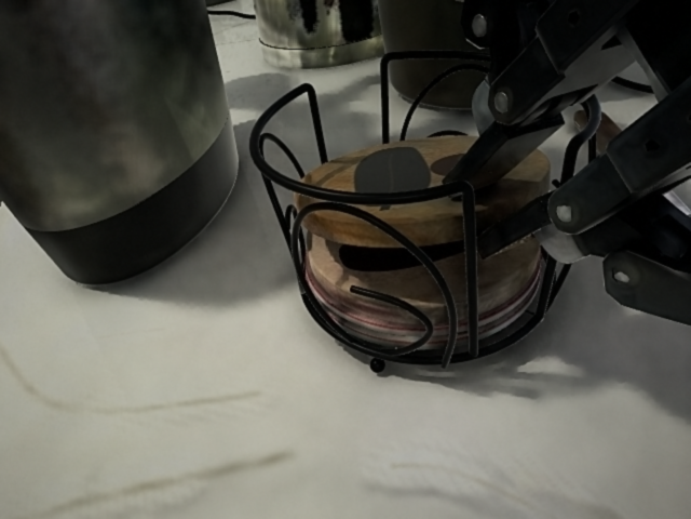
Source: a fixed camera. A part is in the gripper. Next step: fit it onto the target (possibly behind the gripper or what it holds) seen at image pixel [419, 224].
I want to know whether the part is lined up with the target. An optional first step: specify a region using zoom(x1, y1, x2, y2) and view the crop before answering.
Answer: zoom(140, 20, 540, 420)
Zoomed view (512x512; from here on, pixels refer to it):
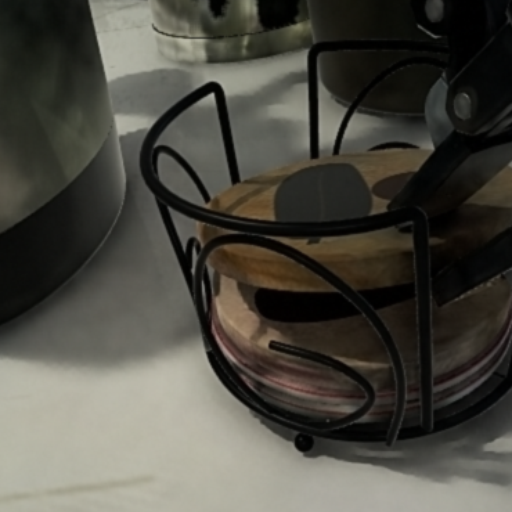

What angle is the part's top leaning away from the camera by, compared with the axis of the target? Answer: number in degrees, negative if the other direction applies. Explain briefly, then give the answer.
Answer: Lower end at [355, 221]
10 mm back along its center line: [353, 191]
If it were straight, that would be at [355, 193]
The difference has a component of 3.0 px away from the camera
At about 1.57 px/mm, that's 3.0 / 1.57 = 1.9 mm
Its top leans asin(1.9 / 10) = 11° that way, so its lower end points toward the camera
Final answer: 11

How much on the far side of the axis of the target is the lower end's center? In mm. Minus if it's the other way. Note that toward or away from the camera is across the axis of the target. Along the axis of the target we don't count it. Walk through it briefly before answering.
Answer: Lower end at [355, 221], target at [357, 262]
Gap along the axis ≈ 15.8 mm
Pushed straight on, it lands at [357, 261]
Its miss has a component of 1.1 px away from the camera
Scale that way ≈ 1.71 px/mm
Offset = 1.1 / 1.71 = 0.6 mm
Final answer: 0.6

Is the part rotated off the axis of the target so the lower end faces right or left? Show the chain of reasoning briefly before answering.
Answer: Lower end at [355, 221]
10 mm back along its center line: [353, 191]
If it were straight, that would be at [355, 193]
The difference has a component of 1.9 px left
At about 3.24 px/mm, that's 1.9 / 3.24 = 0.6 mm
Its top leans asin(0.6 / 10) = 3° that way, so its lower end points right
Final answer: right
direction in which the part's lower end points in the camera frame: [0.16, 0.88, 0.45]
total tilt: 11°
